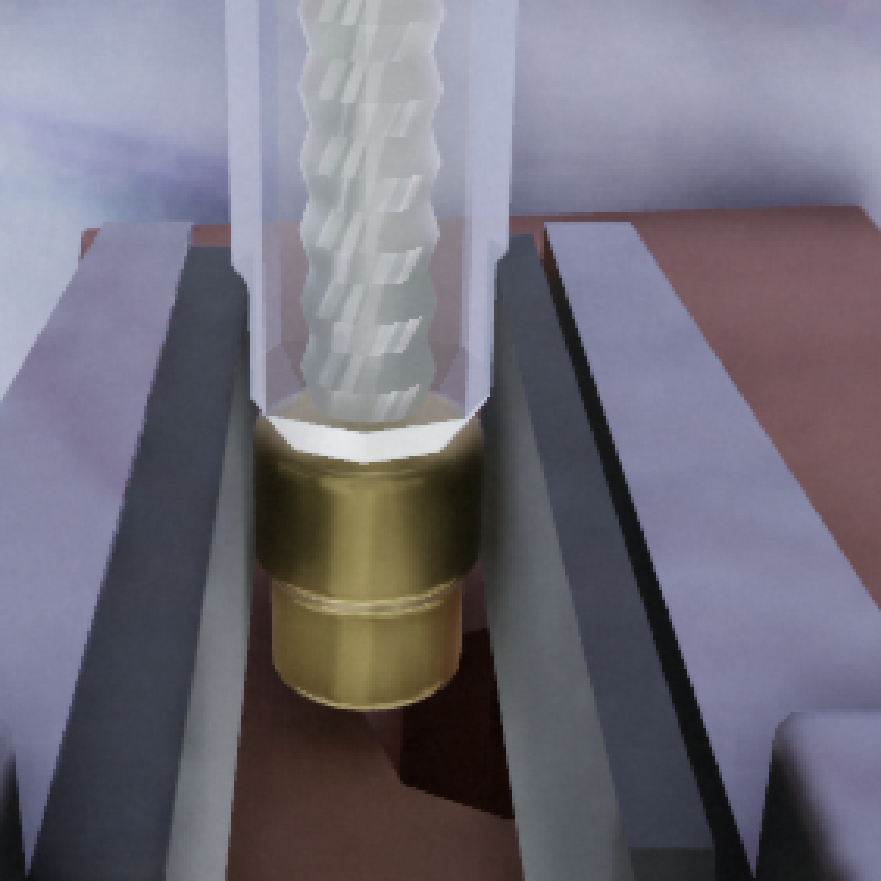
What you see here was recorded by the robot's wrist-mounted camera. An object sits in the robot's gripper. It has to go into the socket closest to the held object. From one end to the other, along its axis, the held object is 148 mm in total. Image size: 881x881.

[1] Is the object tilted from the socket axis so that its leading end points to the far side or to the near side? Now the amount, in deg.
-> near side, 9°

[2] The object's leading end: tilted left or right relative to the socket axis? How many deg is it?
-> right, 1°

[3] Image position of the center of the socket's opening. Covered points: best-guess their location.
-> [501, 715]

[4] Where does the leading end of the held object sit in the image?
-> [366, 671]

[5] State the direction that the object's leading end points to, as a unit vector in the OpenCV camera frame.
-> [0.00, 0.93, 0.36]

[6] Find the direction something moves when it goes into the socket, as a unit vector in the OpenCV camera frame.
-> [-0.01, 0.86, 0.50]

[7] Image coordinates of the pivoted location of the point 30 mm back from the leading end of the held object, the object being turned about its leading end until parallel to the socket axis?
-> [376, 93]

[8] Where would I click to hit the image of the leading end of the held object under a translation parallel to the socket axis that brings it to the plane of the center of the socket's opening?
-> [365, 706]
